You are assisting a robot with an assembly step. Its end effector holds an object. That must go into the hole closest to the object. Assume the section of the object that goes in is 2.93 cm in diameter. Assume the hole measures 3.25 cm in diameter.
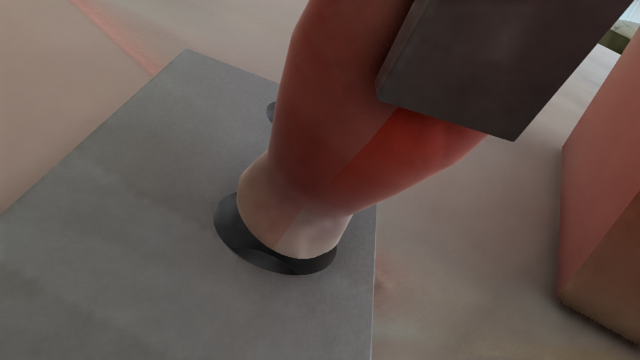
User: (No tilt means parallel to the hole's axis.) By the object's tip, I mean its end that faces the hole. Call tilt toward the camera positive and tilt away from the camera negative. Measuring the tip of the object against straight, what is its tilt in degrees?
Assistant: -7.8°
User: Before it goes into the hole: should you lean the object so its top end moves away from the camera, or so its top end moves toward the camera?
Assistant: away
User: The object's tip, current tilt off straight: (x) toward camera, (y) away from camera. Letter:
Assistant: y
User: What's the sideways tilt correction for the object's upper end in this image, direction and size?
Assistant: Left, 12.2°
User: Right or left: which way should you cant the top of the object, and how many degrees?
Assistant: Left, 12.2 degrees
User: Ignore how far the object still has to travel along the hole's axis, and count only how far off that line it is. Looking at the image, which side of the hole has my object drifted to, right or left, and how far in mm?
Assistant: Right, 0.7 mm
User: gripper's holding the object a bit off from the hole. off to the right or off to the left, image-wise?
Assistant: to the right
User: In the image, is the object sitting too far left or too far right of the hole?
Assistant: Right
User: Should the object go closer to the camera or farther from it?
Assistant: Farther
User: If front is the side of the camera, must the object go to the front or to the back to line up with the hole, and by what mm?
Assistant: To the back, 3.0 mm.
